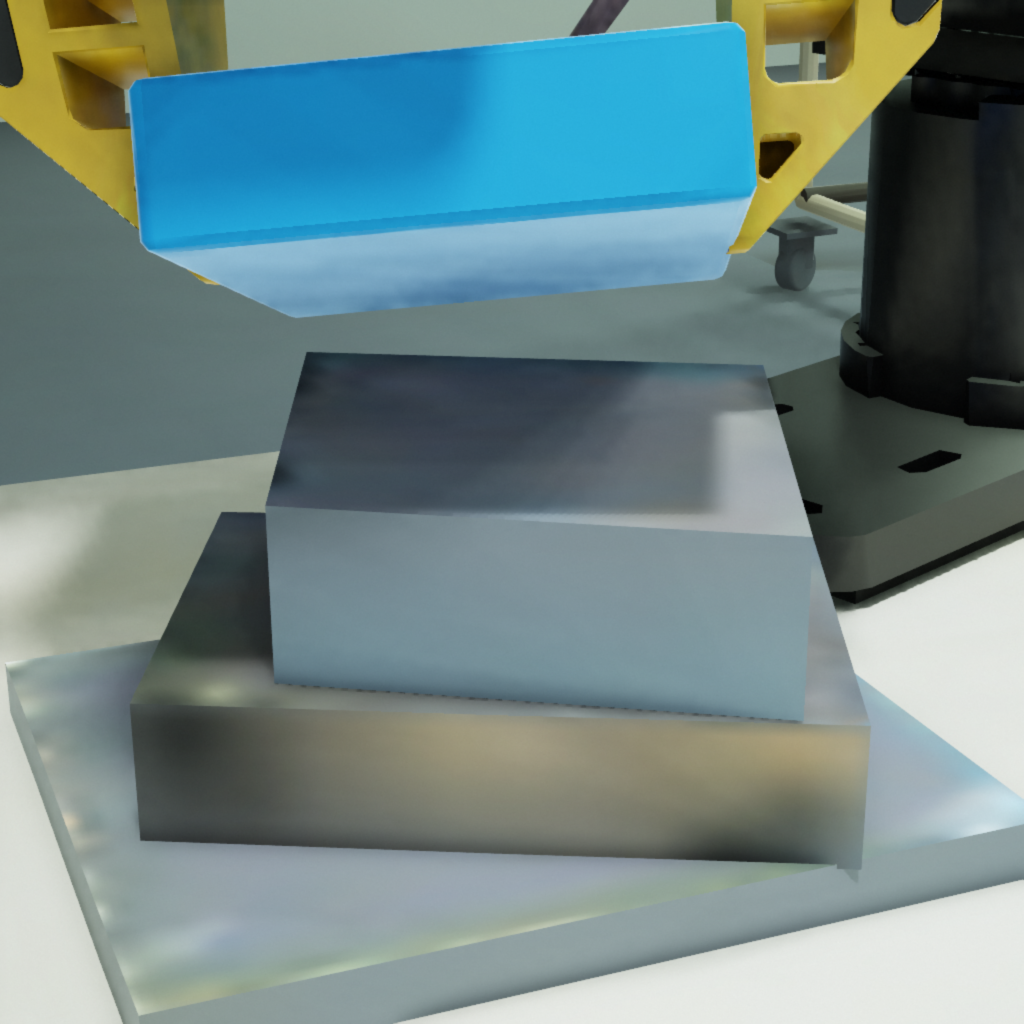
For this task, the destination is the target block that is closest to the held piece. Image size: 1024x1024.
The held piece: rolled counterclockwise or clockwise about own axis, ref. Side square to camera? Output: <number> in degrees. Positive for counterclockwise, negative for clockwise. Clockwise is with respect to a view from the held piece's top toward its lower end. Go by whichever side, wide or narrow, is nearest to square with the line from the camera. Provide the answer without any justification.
-5

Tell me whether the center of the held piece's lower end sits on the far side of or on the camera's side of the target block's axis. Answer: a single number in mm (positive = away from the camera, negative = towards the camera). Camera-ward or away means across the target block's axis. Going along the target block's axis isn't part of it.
-0.1

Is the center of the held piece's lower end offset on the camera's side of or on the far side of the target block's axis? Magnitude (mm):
0.1 mm to the camera's side

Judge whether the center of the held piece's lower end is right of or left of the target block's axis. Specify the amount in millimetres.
6.7 mm left

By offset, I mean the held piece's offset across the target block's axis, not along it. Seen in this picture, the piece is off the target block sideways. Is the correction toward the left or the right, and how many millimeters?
Toward the right, 6.7 mm

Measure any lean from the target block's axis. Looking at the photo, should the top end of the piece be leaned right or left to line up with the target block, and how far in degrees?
Right, 4°

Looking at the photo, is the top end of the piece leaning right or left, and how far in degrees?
Left, 4°

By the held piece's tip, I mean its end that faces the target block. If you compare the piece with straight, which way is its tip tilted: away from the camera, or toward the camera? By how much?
Toward the camera, 20 degrees

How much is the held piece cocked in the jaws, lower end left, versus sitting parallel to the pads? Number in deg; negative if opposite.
-1

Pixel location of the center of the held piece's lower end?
(475, 270)

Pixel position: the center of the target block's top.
(527, 431)

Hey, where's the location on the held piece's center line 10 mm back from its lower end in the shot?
(469, 194)

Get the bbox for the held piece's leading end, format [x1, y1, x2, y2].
[119, 198, 758, 319]

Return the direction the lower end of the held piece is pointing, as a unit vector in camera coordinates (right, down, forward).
[0.08, 1.00, 0.02]

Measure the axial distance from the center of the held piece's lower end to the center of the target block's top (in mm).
22.2

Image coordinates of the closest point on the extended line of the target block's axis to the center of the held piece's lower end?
(527, 270)

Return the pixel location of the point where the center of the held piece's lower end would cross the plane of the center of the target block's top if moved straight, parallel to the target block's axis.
(477, 432)

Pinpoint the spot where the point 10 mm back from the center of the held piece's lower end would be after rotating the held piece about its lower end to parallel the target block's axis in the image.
(475, 194)
